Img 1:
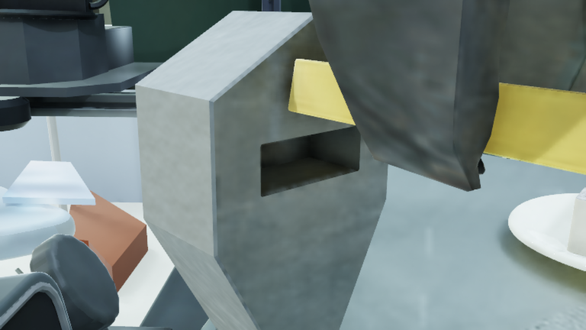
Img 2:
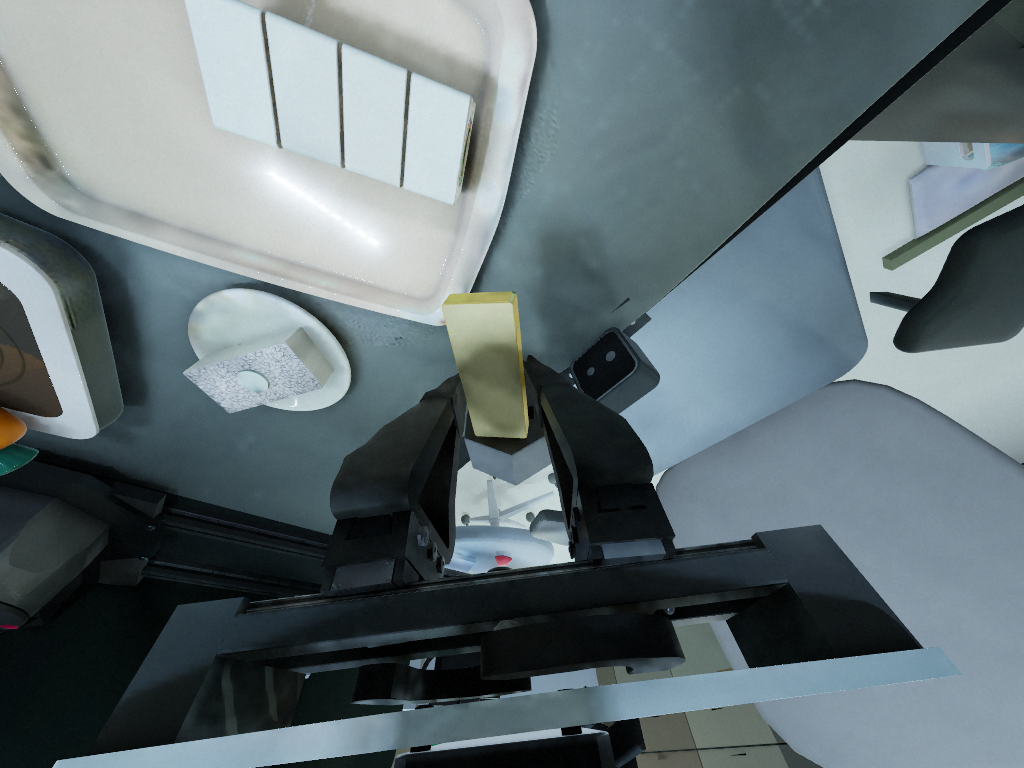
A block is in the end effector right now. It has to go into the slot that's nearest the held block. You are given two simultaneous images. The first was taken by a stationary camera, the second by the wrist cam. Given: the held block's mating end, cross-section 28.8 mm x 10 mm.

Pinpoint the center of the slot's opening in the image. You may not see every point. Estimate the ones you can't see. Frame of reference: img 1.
[314, 158]
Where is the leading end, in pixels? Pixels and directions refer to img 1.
[338, 91]
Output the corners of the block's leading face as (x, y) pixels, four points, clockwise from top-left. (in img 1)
[292, 57], [384, 75], [377, 119], [284, 110]
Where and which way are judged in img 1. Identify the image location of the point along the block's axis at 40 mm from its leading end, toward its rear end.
[522, 121]
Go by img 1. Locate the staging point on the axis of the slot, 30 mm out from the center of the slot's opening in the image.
[434, 191]
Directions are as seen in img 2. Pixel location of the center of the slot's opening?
[509, 414]
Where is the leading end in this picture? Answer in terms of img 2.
[502, 430]
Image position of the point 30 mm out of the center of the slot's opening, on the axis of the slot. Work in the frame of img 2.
[503, 374]
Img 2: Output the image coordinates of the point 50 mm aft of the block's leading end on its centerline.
[489, 355]
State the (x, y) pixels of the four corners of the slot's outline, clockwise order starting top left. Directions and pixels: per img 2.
[484, 410], [533, 405], [535, 418], [484, 423]
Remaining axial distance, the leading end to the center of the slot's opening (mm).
2 mm
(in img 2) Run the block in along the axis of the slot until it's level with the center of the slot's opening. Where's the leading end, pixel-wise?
[502, 433]
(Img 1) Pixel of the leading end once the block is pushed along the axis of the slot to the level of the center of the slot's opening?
[329, 90]
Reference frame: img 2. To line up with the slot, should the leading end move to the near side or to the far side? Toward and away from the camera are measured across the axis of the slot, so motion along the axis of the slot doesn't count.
Far side
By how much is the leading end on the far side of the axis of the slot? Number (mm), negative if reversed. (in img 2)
-14
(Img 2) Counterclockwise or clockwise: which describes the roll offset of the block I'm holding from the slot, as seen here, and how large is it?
Clockwise, 11°.
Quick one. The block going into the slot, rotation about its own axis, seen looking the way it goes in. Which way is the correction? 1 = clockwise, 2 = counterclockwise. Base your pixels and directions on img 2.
2
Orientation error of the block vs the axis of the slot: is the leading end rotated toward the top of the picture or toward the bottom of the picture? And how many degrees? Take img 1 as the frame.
Up, 1°
